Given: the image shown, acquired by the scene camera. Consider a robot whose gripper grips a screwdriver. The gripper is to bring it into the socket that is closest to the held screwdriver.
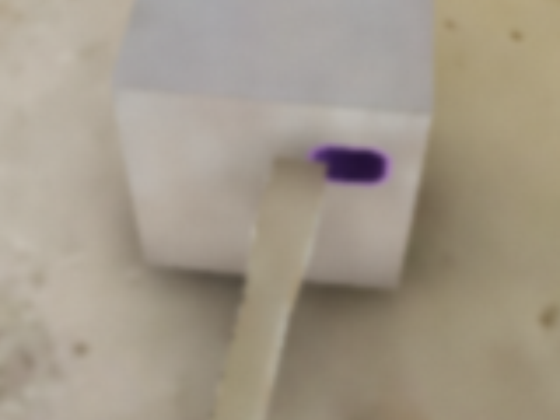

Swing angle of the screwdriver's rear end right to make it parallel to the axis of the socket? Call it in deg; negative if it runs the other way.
4.8
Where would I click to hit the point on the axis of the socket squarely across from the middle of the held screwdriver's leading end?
x=348, y=174
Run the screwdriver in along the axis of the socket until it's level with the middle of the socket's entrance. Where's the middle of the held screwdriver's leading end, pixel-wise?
x=302, y=152
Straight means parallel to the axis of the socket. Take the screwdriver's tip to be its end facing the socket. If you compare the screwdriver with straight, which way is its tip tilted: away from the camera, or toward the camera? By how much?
Away from the camera, 2.0 degrees
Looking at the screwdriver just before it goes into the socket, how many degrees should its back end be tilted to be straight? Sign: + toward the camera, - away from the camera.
-2.0°
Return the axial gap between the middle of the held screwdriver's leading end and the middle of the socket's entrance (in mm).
2 mm
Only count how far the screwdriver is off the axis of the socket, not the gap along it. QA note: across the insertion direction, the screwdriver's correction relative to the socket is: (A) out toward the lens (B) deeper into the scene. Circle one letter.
B
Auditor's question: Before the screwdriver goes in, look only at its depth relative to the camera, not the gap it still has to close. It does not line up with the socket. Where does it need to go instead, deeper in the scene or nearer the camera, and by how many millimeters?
Deeper in the scene, 2 mm
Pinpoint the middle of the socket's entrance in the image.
x=349, y=165
